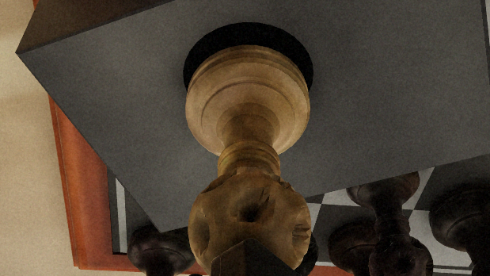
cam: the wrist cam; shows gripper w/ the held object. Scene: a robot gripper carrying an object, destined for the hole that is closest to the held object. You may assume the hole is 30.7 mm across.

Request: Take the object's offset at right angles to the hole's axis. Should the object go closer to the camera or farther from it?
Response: Closer
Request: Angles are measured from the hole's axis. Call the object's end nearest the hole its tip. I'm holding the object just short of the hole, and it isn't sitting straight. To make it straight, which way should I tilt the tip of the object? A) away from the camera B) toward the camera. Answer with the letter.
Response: B
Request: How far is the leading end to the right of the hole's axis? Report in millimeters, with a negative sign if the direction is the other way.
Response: -0.2
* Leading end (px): (247, 97)
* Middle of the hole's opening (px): (248, 77)
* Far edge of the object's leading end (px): (248, 145)
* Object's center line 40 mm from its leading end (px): (251, 216)
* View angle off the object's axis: 32°
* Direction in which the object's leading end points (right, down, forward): [-0.01, -0.59, 0.80]
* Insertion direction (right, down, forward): [0.00, -0.70, 0.71]
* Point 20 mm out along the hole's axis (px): (249, 136)
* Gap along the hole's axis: 3.9 mm
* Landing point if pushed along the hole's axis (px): (247, 86)
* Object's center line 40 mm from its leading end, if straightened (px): (249, 237)
